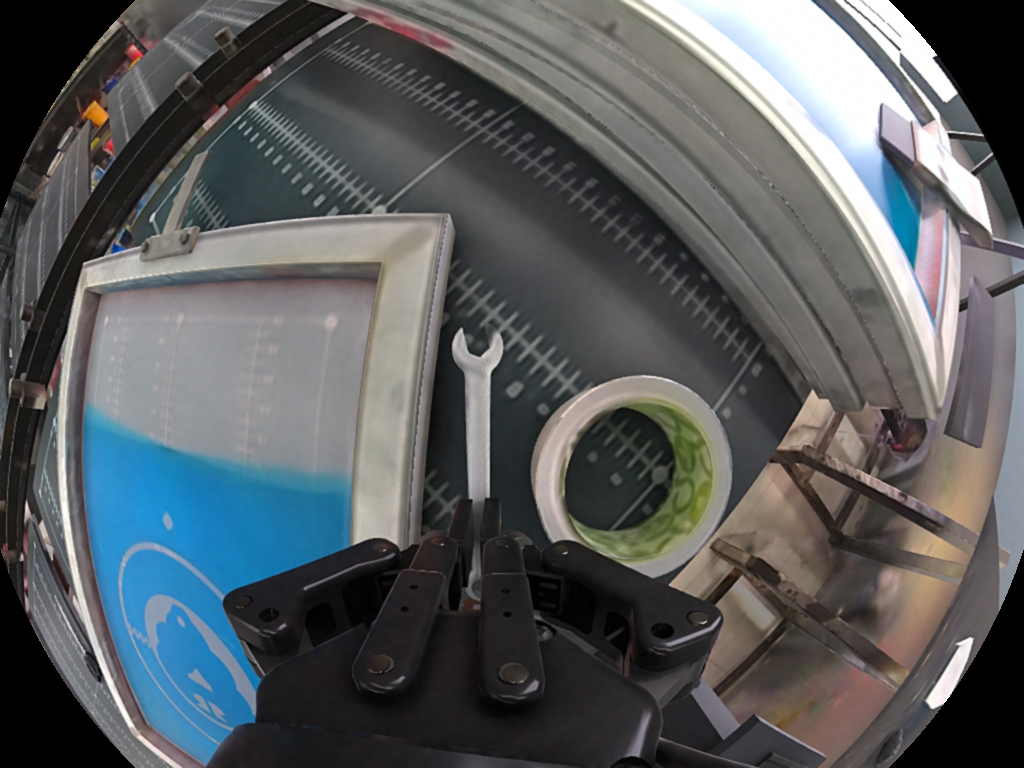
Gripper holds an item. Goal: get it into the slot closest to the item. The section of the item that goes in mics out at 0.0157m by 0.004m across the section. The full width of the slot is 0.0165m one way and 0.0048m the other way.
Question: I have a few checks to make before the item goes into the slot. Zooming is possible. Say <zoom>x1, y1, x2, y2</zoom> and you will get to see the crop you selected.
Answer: <zoom>380, 500, 560, 680</zoom>
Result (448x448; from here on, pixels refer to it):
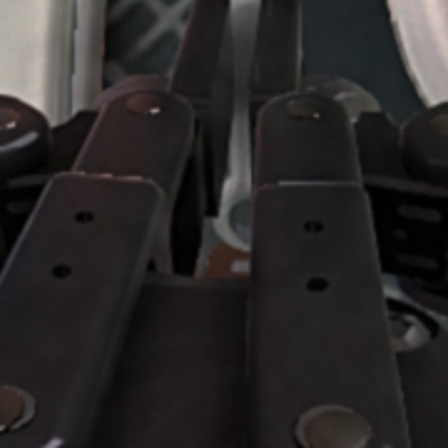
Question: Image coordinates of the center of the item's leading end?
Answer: (254, 245)
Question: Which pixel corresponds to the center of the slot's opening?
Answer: (275, 266)
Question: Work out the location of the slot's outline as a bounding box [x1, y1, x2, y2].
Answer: [235, 261, 315, 272]
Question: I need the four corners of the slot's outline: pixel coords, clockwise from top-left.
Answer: (237, 261), (315, 262), (315, 272), (235, 271)
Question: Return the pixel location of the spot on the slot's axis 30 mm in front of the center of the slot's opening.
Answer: (272, 140)
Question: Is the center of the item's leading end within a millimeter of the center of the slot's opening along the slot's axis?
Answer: No
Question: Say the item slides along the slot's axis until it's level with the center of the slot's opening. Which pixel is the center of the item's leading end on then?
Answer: (256, 291)
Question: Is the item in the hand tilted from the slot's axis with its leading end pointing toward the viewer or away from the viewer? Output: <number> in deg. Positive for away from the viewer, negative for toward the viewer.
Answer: 10.2
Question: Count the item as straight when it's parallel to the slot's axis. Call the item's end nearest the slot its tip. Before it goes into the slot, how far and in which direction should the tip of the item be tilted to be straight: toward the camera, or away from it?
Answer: 10.2° toward the camera
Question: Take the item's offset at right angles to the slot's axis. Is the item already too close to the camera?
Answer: Yes
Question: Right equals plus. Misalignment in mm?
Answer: -4.3 mm
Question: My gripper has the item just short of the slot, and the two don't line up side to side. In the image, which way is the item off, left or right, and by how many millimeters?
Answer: Left, 4.3 mm
